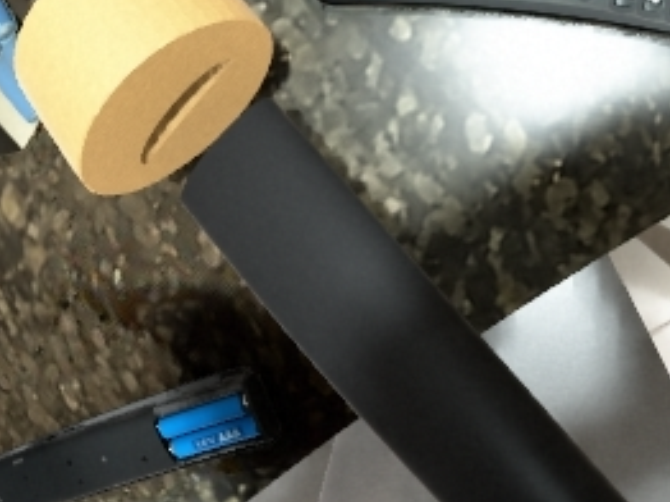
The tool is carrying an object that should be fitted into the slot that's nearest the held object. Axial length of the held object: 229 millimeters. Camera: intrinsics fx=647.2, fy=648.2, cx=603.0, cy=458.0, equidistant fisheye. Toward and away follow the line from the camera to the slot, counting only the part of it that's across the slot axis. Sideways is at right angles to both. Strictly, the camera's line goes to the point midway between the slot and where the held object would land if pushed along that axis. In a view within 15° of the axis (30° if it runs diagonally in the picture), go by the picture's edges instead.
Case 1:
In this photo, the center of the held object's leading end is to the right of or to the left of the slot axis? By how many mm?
right, 1.6 mm
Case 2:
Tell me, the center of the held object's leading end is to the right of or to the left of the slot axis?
right
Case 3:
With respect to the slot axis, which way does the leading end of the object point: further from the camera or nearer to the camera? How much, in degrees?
further, 5°
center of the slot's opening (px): (178, 110)
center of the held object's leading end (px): (216, 149)
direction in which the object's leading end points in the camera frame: [-0.64, -0.73, -0.23]
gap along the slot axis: 17.9 mm
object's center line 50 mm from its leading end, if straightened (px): (326, 284)
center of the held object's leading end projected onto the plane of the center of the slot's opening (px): (183, 106)
